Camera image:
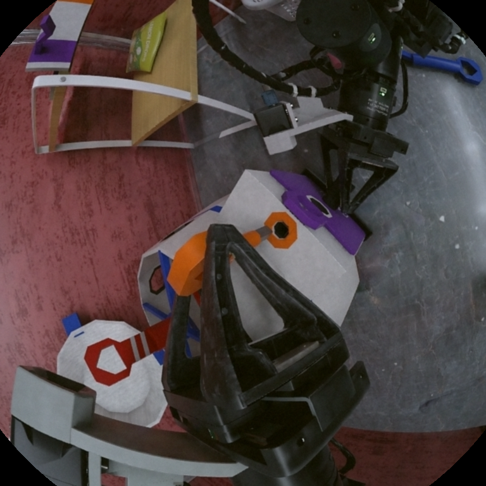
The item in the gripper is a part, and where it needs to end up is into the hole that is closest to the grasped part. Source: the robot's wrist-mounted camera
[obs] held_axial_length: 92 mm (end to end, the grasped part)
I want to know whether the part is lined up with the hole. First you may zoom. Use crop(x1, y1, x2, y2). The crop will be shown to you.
crop(210, 190, 310, 290)
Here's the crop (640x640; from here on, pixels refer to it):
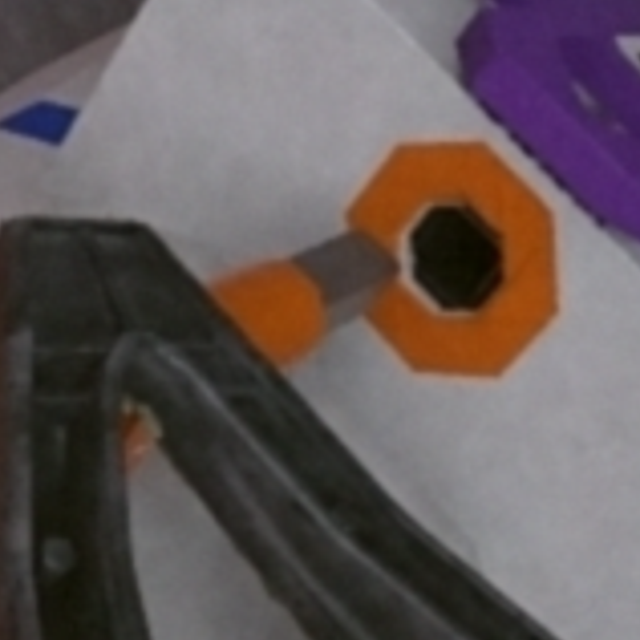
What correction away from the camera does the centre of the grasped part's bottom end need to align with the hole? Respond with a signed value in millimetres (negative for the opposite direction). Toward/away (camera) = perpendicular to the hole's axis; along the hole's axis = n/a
-2.9
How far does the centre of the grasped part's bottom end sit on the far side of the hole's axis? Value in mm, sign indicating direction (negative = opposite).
2.9
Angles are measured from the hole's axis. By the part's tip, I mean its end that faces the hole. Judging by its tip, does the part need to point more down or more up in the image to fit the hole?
down
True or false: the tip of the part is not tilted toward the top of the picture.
False
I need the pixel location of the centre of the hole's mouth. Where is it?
(448,260)
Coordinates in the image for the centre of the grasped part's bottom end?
(375,263)
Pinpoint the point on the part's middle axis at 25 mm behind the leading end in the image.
(265,317)
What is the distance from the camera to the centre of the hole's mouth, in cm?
18.3 cm
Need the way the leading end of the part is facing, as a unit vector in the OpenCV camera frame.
[0.60, -0.29, 0.75]
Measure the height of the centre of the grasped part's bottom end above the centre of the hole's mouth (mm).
13.0 mm
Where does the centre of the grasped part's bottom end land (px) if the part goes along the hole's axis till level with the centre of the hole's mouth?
(424,248)
